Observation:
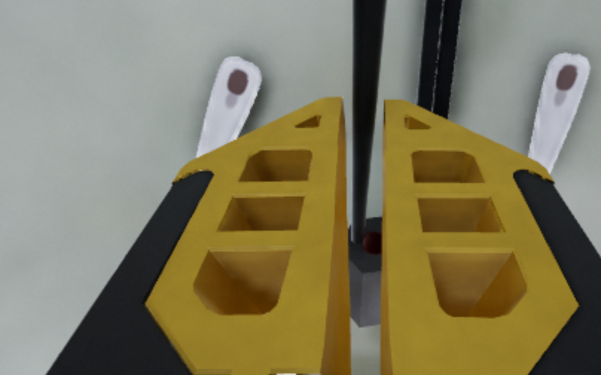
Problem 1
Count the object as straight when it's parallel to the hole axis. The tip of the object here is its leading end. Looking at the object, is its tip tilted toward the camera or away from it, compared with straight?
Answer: away
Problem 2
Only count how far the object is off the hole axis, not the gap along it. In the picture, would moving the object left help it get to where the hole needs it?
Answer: No
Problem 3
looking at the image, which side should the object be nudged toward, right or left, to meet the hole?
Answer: right
